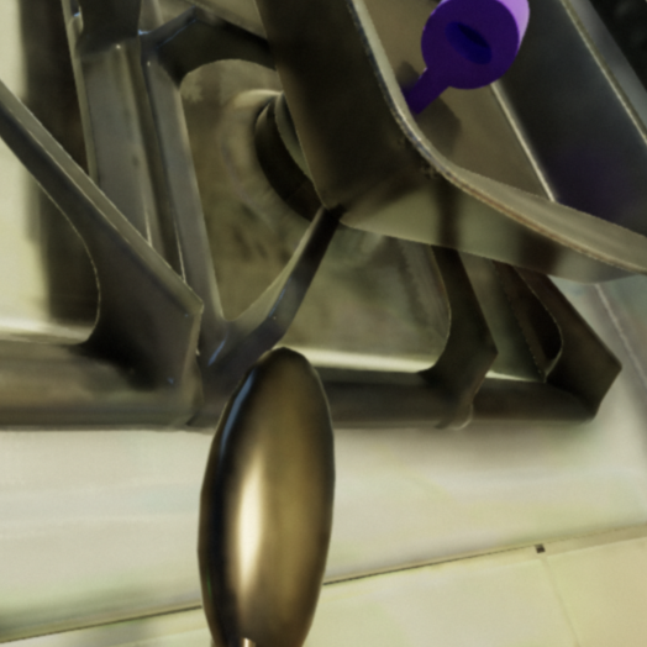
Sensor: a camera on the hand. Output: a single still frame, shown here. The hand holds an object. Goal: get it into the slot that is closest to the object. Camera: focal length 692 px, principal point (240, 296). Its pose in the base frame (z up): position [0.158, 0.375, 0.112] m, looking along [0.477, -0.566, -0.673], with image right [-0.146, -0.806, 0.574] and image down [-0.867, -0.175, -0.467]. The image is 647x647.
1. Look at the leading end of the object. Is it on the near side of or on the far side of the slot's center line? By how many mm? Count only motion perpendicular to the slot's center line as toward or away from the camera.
0 mm

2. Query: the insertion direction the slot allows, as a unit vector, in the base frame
[0.77, -0.64, 0.00]

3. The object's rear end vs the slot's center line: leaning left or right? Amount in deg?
12.8 deg right
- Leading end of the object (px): (295, 351)
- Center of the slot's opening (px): (468, 43)
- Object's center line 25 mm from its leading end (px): (275, 460)
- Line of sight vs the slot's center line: 17.4 deg
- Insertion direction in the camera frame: [0.40, -0.56, 0.73]
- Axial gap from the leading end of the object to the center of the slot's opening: 198 mm
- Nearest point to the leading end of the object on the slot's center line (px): (297, 353)
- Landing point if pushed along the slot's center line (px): (467, 42)
